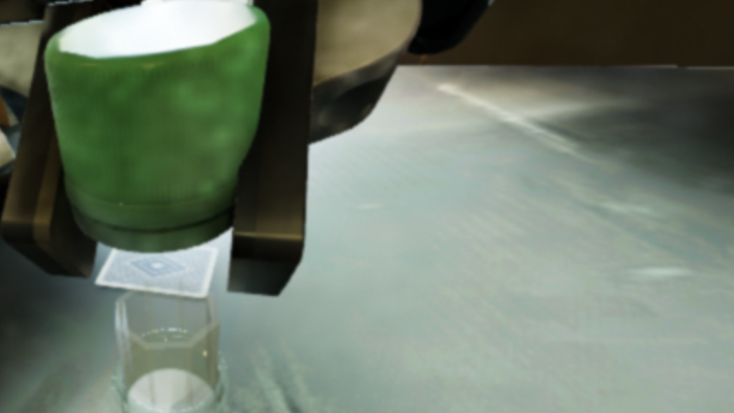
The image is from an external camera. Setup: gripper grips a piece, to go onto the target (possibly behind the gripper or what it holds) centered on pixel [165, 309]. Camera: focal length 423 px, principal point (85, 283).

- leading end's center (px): (156, 200)
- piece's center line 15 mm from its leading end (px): (153, 96)
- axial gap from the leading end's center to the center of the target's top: 26.1 mm
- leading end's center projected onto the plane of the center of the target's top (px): (164, 323)
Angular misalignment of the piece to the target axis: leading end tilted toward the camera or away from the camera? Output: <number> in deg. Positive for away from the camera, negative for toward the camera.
+3
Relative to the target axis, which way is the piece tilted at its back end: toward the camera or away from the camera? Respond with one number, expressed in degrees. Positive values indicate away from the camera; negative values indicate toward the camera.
-3
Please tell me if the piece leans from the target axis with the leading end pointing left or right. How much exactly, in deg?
2 degrees left
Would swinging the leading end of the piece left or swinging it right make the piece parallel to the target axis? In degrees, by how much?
2 degrees right
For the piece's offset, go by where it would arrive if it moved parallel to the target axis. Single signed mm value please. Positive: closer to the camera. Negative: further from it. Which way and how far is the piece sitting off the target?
3.6
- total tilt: 3 degrees
